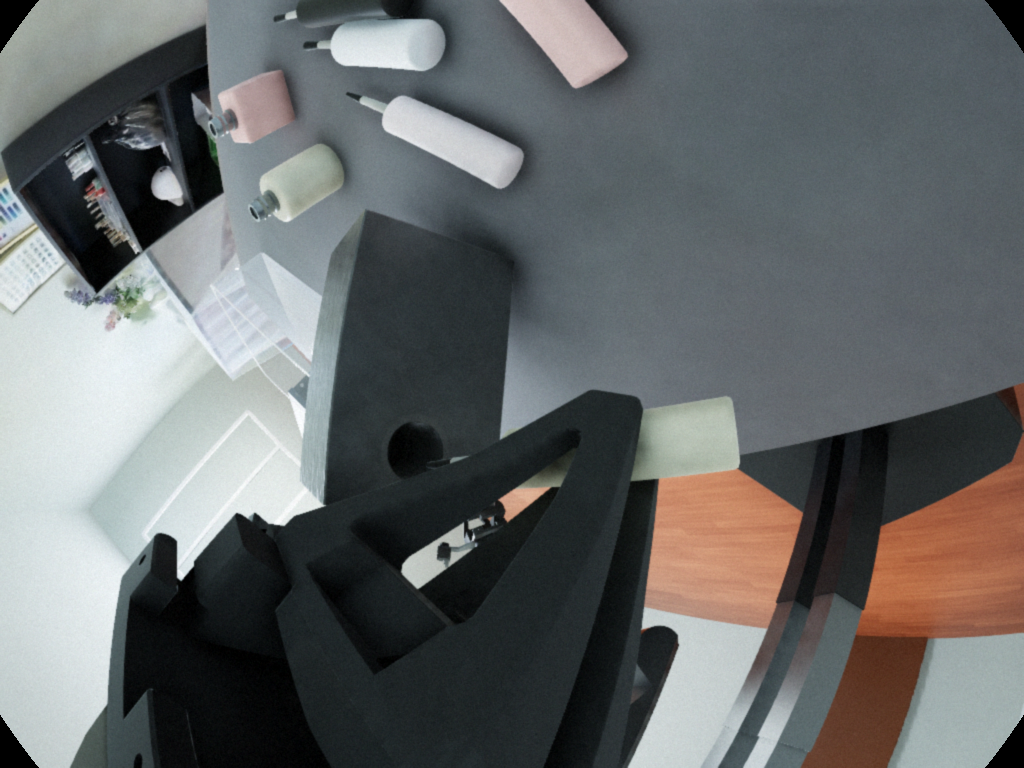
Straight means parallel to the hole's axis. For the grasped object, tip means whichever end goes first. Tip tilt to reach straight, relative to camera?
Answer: 19° away from the camera.

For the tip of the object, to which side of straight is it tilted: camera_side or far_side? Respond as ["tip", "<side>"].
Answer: ["tip", "camera_side"]

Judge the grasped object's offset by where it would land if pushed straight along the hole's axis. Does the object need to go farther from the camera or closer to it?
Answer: Farther from the camera, by 3.4 mm.

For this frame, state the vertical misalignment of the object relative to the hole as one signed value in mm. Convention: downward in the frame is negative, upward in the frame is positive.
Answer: -3.3 mm

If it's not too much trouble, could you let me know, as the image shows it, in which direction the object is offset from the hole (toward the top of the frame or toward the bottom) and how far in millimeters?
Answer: Toward the bottom of the frame, 3.3 mm

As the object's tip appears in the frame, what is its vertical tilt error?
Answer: Tip tilted down
